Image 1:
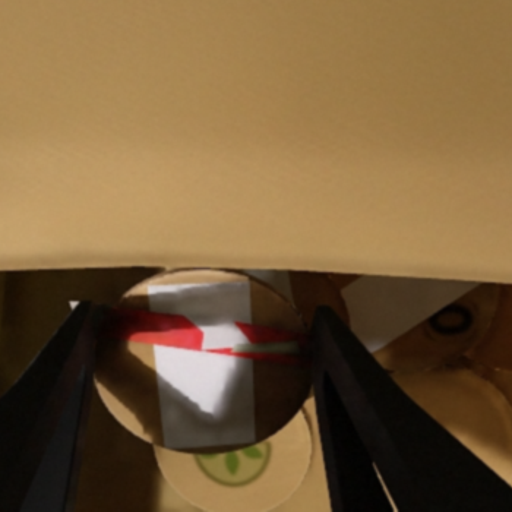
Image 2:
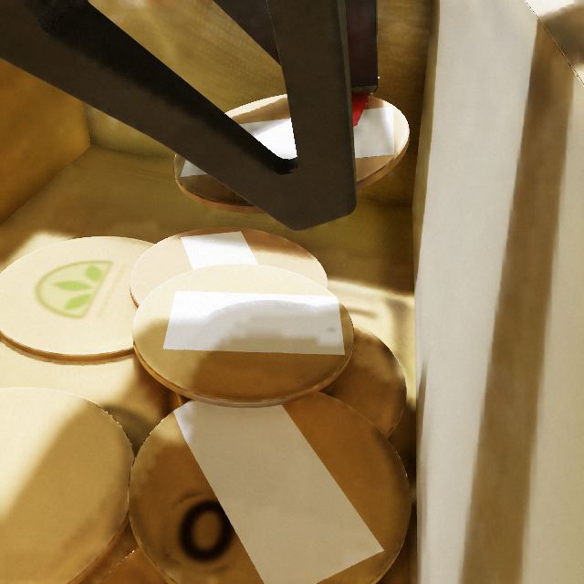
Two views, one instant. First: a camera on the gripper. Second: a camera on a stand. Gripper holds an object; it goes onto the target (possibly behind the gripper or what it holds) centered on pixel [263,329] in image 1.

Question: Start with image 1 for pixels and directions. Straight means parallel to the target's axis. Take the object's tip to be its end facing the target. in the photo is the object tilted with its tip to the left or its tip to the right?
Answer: left
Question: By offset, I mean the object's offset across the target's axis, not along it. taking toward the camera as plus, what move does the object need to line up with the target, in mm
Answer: -5.4 mm
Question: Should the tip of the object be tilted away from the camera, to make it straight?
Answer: Yes
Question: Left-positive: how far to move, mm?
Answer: -16.7 mm
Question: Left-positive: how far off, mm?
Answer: 16.7 mm
